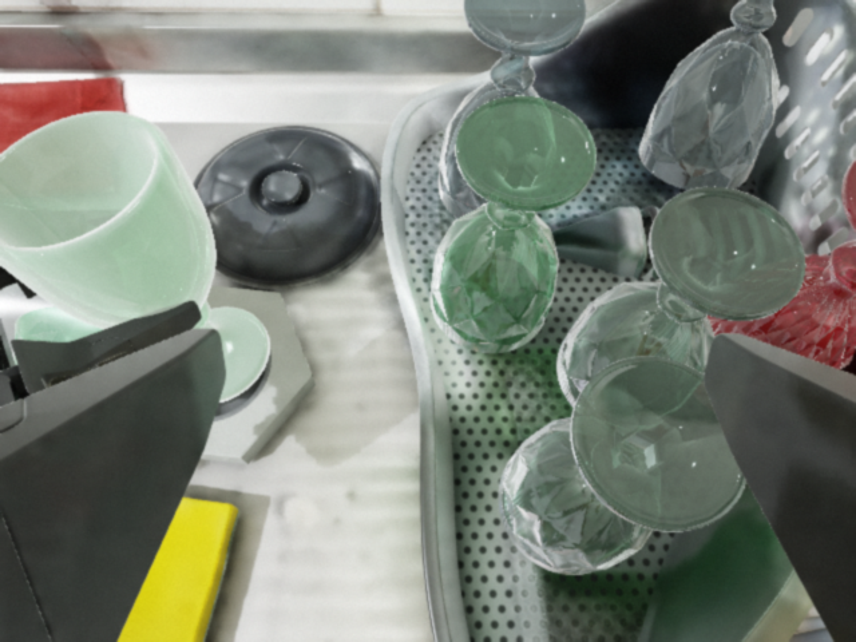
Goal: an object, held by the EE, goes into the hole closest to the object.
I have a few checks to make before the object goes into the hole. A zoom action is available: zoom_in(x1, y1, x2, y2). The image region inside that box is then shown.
zoom_in(0, 50, 370, 420)
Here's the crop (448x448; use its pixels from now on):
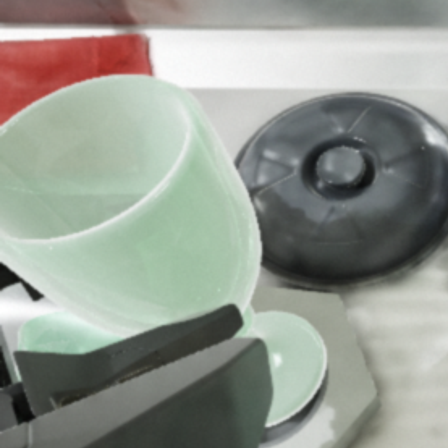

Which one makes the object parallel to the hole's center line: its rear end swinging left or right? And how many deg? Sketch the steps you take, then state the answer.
Lower end at [264, 370]
50 mm back along its center line: [219, 318]
If it were straight, that would be at [231, 329]
The difference has a component of 14.8 px left
At about 2.23 px/mm, that's 14.8 / 2.23 = 6.6 mm
Its rear end leans asin(6.6 / 50) = 8° that way, so its lower end points right
So: Right, 8 degrees

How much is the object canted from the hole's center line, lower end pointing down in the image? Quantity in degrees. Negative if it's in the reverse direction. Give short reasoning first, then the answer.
Lower end at [264, 370]
50 mm back along its center line: [219, 318]
If it were straight, that would be at [231, 329]
The difference has a component of 11.9 px up in the image
At about 2.03 px/mm, that's 11.9 / 2.03 = 5.9 mm
Its rear end leans asin(5.9 / 50) = 7° that way, so its lower end points down in the image
So: +7

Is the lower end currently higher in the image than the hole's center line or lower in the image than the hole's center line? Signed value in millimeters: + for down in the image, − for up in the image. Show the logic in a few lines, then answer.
Lower end at [264, 370], hole at [255, 381]
Gap along the axis ≈ 6.6 mm
Pushed straight in, it lands at [268, 375]
Its miss has a component of 6.0 px up in the image
Scale that way ≈ 1.82 px/mm
Offset = 6.0 / 1.82 = 3.3 mm
So: -3.3
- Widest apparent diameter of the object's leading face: 133 px
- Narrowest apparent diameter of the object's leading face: 101 px
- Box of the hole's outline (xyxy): [187, 321, 322, 445]
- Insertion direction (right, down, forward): [-0.02, 0.42, 0.91]
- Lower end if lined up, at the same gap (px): [251, 376]
